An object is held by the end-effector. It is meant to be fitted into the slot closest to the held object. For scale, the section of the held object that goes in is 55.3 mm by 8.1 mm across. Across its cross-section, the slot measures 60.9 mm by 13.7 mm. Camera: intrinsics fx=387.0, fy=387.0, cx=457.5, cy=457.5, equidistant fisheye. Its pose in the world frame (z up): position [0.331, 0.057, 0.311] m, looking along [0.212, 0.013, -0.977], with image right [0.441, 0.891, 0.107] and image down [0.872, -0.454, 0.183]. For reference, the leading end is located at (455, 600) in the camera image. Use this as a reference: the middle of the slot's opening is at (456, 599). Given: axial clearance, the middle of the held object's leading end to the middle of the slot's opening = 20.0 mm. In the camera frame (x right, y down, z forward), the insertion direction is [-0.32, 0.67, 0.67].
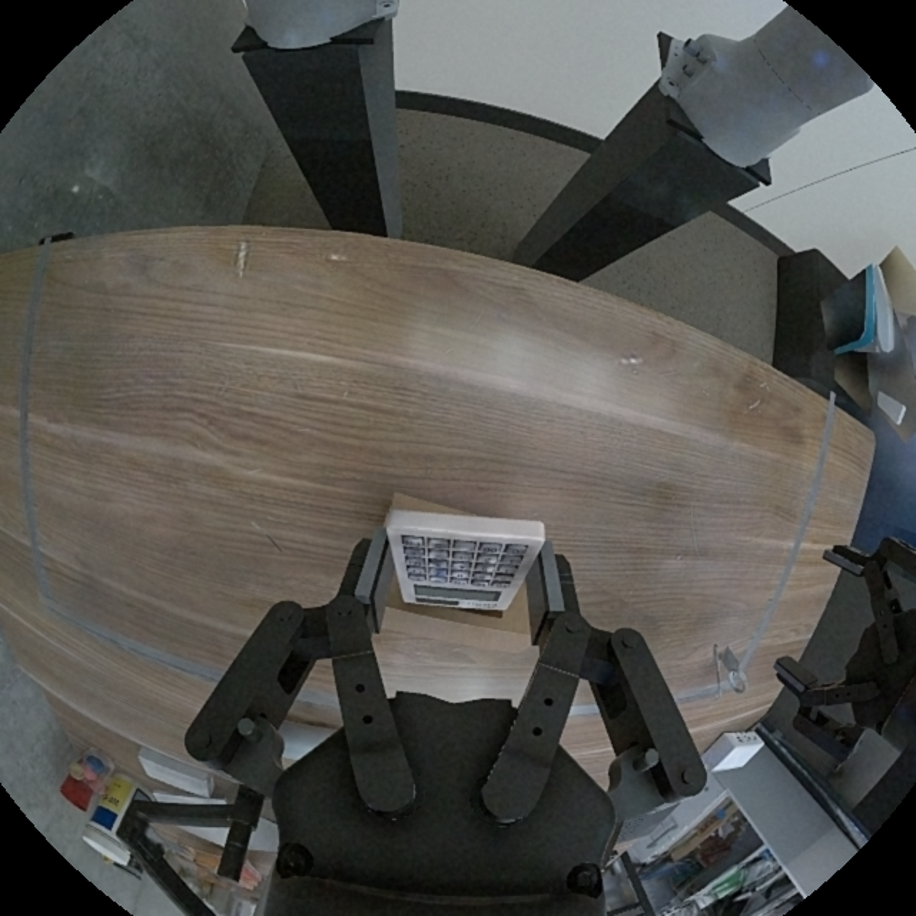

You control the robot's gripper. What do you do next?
Swing the object's back end 15.6° right and 7.3° toward the top of the picture, pivoting on its leading end. Turn it 2.2° clockwise, as seen from its back end. Move the object 6.9 mm right and 10.3 mm toward the top of the picture. Then push it straight in.

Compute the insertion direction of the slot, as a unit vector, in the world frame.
[0.59, -0.58, -0.56]

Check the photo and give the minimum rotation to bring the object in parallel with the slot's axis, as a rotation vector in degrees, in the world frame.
[-12, 0, -12]

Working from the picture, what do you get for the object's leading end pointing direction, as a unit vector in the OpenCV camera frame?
[-0.05, 0.62, 0.79]

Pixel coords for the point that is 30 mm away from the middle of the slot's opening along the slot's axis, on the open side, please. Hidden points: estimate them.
(473, 577)

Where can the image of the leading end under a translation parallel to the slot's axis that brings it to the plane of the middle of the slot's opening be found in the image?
(444, 613)
